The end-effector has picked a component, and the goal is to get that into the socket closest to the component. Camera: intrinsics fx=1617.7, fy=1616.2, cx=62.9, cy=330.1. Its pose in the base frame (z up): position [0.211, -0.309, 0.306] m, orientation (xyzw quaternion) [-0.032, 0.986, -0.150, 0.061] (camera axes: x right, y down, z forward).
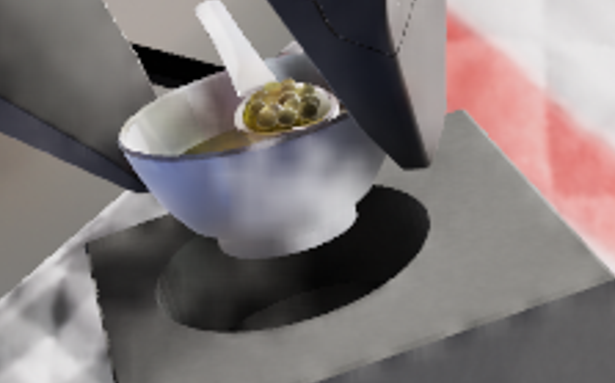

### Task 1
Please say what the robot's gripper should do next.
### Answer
Swing the component's tail end 3° left and 5° toward the camera, pivoting on its leading end. Shift the component 0.08 cm left and 0.23 cm toward the camera. Then guide it straight in.
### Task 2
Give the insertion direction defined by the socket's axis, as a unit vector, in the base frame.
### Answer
[-0.31, 0.63, -0.71]
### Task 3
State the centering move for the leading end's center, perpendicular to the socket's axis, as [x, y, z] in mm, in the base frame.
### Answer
[0.4, 1.9, 1.5]
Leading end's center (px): (287, 228)
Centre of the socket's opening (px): (289, 254)
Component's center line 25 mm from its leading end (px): (247, 68)
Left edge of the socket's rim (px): (156, 296)
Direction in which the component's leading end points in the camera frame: [0.28, 0.88, 0.38]
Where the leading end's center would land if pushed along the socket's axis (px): (293, 245)
